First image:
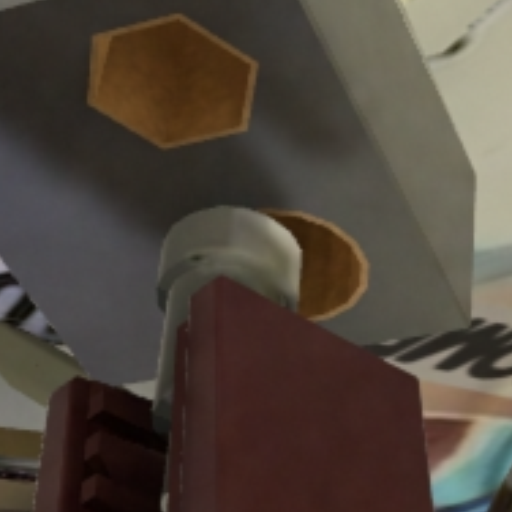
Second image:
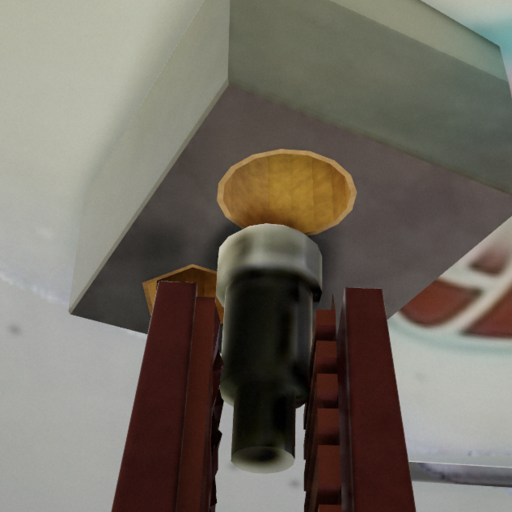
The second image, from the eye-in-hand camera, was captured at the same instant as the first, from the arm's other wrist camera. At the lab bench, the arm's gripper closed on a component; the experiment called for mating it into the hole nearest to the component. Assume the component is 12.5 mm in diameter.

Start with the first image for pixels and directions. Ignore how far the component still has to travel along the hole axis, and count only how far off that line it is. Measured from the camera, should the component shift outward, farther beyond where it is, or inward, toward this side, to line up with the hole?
Outward

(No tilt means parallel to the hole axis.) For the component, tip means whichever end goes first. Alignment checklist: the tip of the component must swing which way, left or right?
right

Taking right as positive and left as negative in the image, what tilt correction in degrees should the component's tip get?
2°

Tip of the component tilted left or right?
Left

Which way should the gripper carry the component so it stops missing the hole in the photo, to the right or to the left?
It should carry it to the right.
